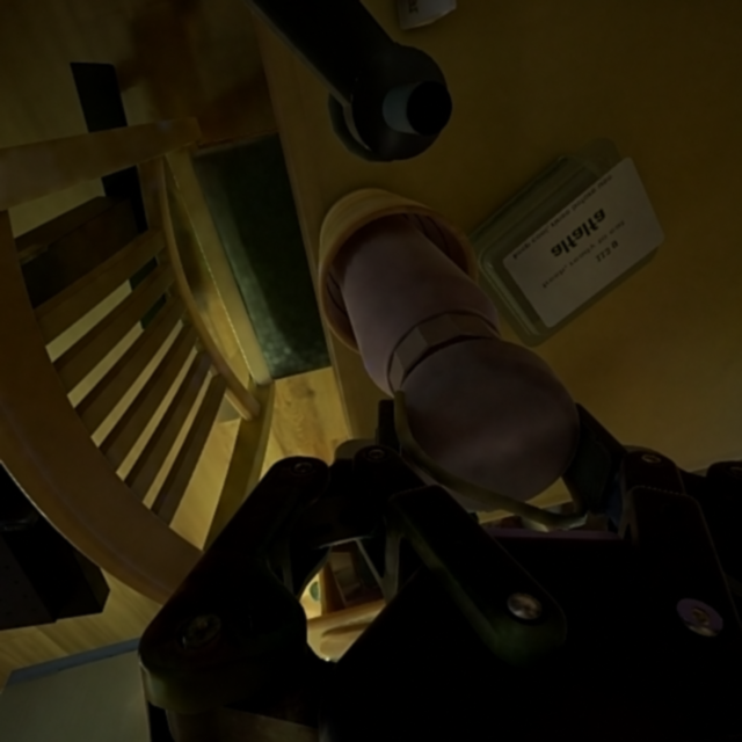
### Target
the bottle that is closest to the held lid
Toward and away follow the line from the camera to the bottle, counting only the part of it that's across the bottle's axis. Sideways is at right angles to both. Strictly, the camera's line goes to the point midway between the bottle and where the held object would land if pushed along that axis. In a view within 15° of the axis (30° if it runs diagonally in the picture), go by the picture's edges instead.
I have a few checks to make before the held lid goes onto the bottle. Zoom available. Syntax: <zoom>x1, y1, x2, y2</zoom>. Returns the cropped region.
<zoom>230, 230, 630, 630</zoom>
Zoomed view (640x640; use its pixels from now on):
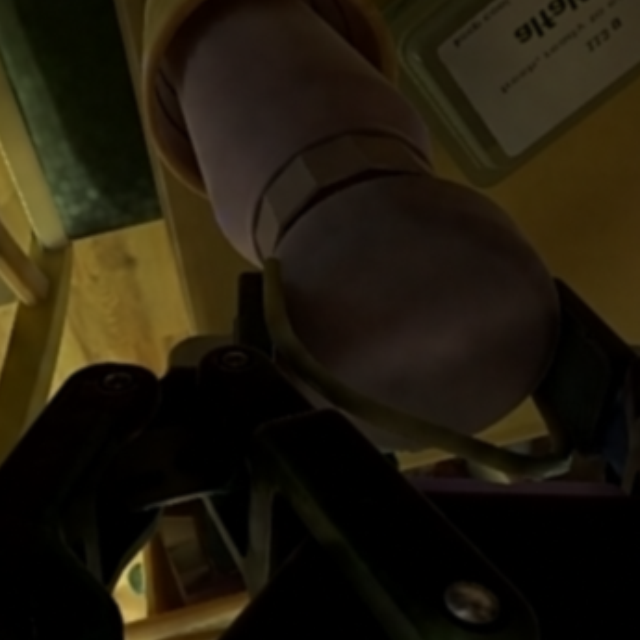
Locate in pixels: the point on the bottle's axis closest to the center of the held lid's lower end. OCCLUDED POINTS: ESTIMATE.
[408, 318]
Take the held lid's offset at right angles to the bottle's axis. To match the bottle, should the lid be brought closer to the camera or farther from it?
Farther
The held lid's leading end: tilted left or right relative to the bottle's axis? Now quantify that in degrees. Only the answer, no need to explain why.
right, 8°
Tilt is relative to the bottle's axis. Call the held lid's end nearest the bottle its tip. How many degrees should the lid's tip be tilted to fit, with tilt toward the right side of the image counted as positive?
-8°
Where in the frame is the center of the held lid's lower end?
[395, 296]
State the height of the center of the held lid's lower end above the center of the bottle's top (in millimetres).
27.3 mm
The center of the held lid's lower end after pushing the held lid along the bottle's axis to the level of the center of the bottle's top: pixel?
[356, 233]
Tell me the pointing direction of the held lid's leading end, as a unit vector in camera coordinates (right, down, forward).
[0.03, -0.46, 0.89]
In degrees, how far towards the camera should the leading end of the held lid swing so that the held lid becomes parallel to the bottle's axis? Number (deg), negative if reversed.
9
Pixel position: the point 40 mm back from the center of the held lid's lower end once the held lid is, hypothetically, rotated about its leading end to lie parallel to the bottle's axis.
[479, 431]
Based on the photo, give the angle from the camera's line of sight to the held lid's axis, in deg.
35°
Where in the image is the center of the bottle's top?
[368, 253]
